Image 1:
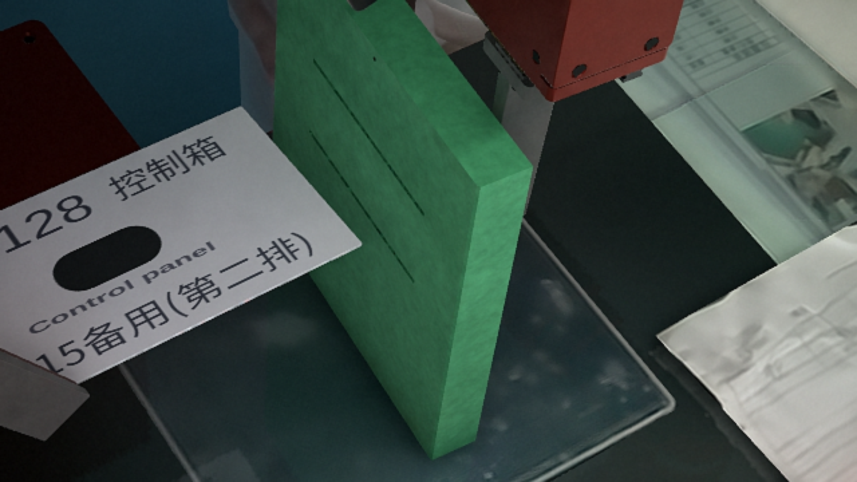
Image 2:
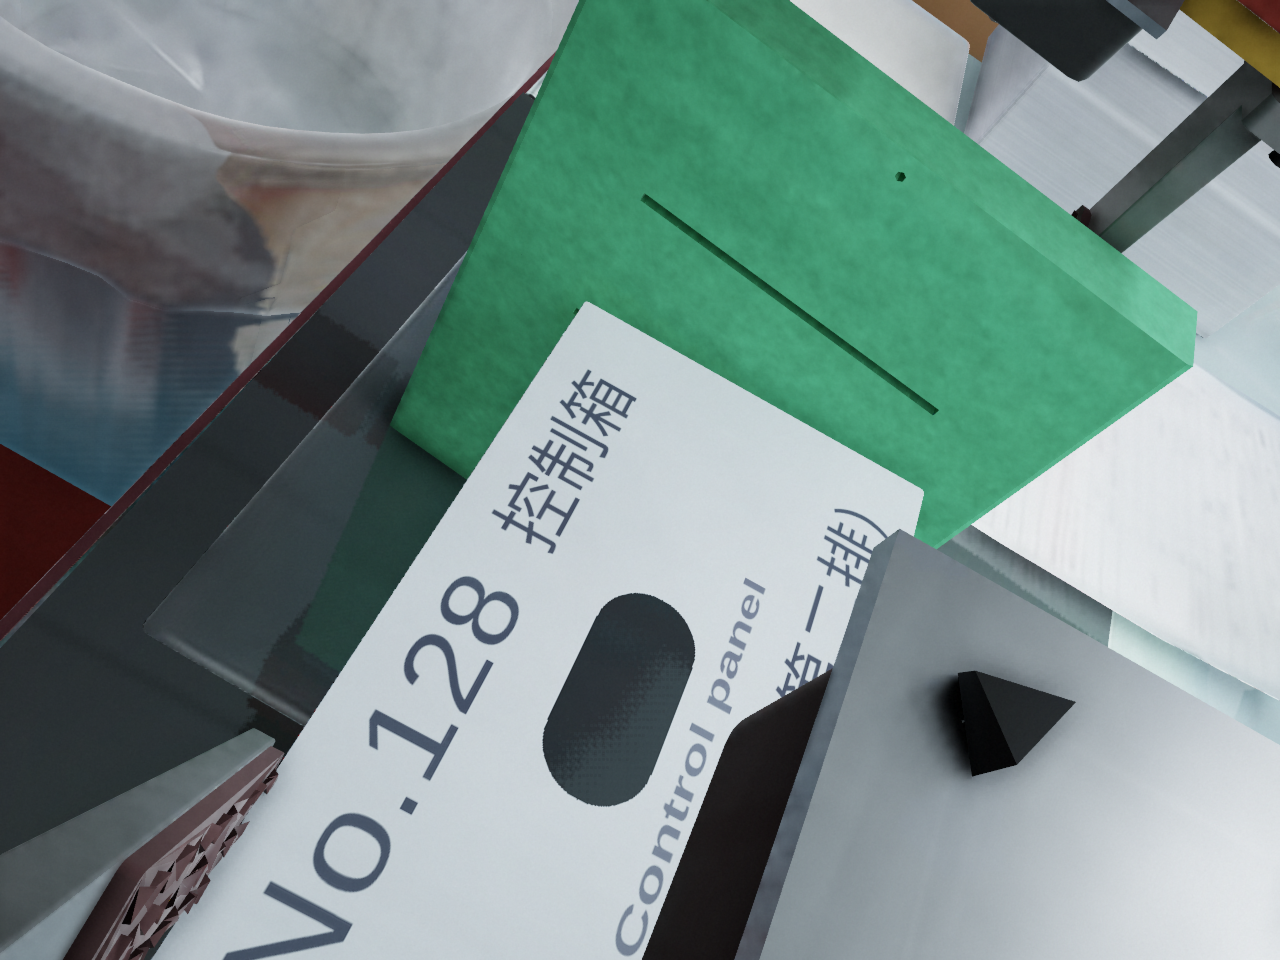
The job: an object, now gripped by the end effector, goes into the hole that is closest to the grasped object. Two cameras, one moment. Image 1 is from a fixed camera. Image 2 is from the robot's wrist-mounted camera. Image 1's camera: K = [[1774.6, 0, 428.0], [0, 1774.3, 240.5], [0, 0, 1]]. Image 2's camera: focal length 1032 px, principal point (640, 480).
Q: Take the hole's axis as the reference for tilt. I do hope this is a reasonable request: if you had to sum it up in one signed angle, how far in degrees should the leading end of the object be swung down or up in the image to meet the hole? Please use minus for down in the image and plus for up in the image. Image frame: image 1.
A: -4°

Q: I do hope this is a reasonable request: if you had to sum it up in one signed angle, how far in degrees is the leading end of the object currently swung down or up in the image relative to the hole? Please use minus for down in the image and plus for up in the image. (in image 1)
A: +4°

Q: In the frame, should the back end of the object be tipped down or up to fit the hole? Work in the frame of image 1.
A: up

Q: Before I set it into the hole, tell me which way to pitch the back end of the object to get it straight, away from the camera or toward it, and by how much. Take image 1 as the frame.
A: Away from the camera by 2°

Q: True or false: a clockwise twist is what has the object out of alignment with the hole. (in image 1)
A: False

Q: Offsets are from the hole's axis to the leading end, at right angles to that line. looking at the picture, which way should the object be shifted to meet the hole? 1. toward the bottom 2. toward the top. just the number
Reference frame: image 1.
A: 2

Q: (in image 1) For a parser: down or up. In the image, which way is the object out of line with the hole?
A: down

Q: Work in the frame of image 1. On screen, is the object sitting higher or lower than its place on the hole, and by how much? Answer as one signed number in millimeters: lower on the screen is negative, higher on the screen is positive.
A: -4.2 mm
